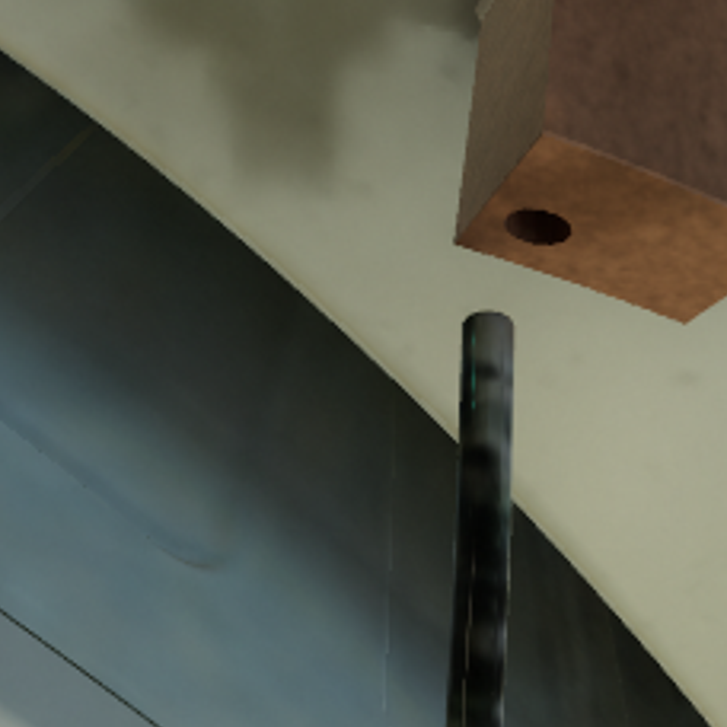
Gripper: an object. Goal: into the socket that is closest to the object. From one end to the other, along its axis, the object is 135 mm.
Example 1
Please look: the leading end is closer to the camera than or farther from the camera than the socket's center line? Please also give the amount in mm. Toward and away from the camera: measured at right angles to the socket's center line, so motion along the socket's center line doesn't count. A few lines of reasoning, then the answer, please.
Leading end at (488,319), socket at (537,227)
Gap along the axis ≈ 17.8 mm
Pushed straight in, it lands at (498,230)
Its miss has a component of 8.8 px farther from the camera
Scale that way ≈ 3.16 px/mm
Offset = 8.8 / 3.16 = 2.8 mm
Answer: Farther, 2.8 mm

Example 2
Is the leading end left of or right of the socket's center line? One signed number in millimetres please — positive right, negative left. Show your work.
Leading end at (488,319), socket at (537,227)
Gap along the axis ≈ 17.8 mm
Pushed straight in, it lands at (498,230)
Its miss has a component of 38.6 px left
Scale that way ≈ 6.22 px/mm
Offset = 38.6 / 6.22 = 6.2 mm
Answer: -6.2
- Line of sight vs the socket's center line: 56°
